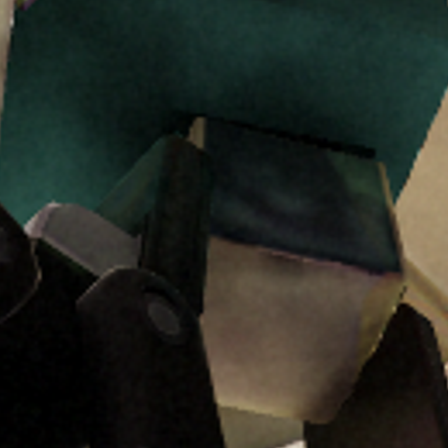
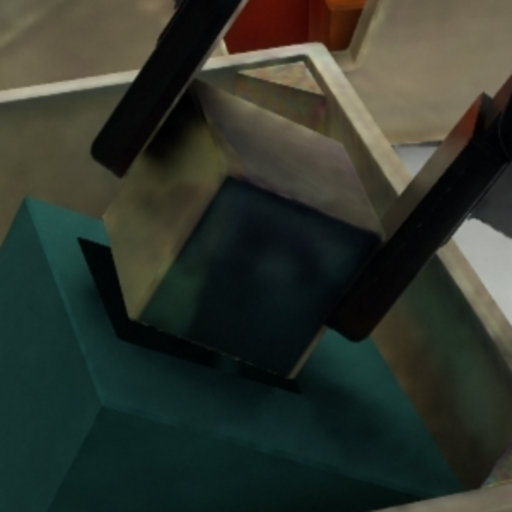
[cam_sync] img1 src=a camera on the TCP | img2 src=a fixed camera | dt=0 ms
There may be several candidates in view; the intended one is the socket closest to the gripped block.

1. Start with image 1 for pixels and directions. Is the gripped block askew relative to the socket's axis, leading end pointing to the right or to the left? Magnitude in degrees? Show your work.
Leading end at (261, 215)
20 mm back along its center line: (264, 301)
If it were straight, that would be at (267, 310)
The difference has a component of 2.1 px to the left
At about 7.44 px/mm, that's 2.1 / 7.44 = 0.3 mm
Its tail end leans asin(0.3 / 20) = 1° that way, so its leading end points to the right
So: 1° right
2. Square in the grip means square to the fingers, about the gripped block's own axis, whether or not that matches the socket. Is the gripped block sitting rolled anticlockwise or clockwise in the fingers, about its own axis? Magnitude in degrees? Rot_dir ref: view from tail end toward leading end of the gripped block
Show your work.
Across its leading end, its midline runs from (168, 192) to (351, 236)
Square in the fingers, that would run from (188, 162) to (330, 263)
So it's rolled about 25° anticlockwise
So: 25° anticlockwise
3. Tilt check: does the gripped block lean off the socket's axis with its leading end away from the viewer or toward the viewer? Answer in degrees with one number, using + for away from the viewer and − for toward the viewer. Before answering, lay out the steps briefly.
Leading end at (261, 215)
20 mm back along its center line: (264, 301)
If it were straight, that would be at (267, 310)
The difference has a component of 8.9 px toward the viewer
At about 4.99 px/mm, that's 8.9 / 4.99 = 1.8 mm
Its tail end leans asin(1.8 / 20) = 5° that way, so its leading end points away from the viewer
So: +5
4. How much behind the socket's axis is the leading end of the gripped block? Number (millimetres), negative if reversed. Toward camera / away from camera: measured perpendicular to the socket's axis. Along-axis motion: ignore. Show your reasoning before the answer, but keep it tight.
Image 1: leading end at (261, 215), socket at (246, 209)
Image 2: leading end at (195, 298), socket at (187, 314)
Let g be the gap along the axis, d the offset away from image 1's camera, and s the offset to the right in image 1
s ≈ 2.3 mm
In image 1 it looks 1.1 mm out along the axis: 0.65 g + 0.76 d - 0.01 s = 1.1
In image 2 it looks 2.7 mm out along the axis: 0.93 g + 0.27 d - 0.26 s = 2.7
Solving: g = 4.1 mm, d = -2.1 mm
So: -2.1
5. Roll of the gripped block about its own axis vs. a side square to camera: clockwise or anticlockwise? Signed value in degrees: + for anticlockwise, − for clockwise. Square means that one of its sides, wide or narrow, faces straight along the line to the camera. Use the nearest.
-20
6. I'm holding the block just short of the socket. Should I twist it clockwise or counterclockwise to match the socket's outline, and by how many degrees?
Counterclockwise, 2 degrees.
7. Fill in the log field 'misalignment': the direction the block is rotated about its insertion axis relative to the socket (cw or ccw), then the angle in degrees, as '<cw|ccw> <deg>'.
cw 2
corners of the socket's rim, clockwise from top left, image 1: (168, 107), (377, 148), (313, 294), (124, 261)
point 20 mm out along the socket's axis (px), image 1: (250, 300)
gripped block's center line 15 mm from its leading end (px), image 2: (244, 221)
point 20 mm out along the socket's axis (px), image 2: (244, 206)
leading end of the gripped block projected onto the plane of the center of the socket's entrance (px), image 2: (183, 320)
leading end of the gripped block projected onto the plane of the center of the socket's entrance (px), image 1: (260, 198)
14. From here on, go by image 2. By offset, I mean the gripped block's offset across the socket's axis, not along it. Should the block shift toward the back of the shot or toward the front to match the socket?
Toward the back
